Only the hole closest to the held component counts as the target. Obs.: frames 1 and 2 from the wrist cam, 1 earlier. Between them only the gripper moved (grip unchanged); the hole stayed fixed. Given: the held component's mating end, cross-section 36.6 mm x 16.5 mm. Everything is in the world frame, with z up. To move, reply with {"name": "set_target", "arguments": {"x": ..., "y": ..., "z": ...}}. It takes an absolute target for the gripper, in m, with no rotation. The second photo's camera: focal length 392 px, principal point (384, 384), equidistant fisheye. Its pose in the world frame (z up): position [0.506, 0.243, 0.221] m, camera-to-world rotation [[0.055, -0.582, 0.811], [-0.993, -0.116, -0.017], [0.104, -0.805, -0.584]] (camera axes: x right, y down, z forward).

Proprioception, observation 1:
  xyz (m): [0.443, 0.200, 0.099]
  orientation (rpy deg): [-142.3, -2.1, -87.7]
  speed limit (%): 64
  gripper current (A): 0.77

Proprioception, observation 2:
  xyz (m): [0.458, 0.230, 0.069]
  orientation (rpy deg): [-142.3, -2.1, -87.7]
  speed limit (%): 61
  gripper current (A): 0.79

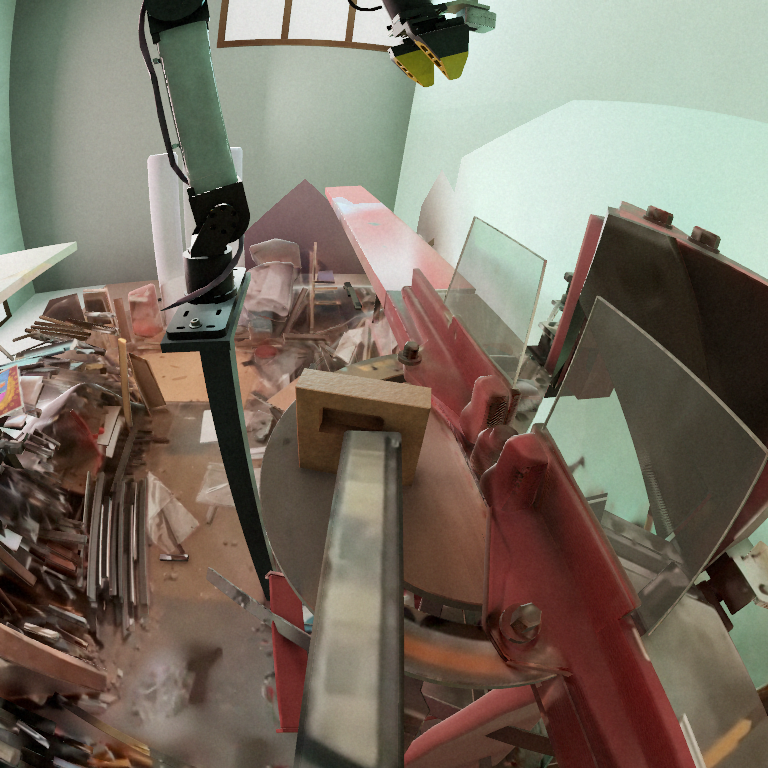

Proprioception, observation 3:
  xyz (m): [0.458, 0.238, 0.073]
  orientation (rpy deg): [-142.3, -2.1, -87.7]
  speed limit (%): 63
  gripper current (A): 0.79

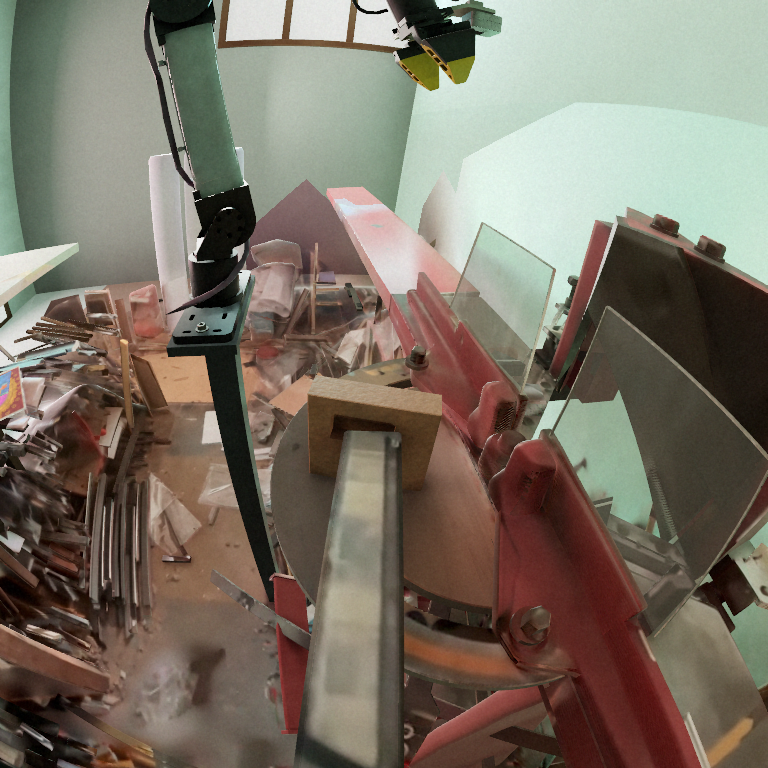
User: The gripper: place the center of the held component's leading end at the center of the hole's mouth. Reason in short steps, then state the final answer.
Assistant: Now at [0.458, 0.238, 0.073]
Move by [0.006, 0.007, 0.002]
x: 0.458 + 0.006 = 0.464
y: 0.238 + 0.007 = 0.245
z: 0.073 + 0.002 = 0.075
Final answer: {"name": "set_target", "arguments": {"x": 0.464, "y": 0.245, "z": 0.075}}

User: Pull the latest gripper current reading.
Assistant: 0.79 A
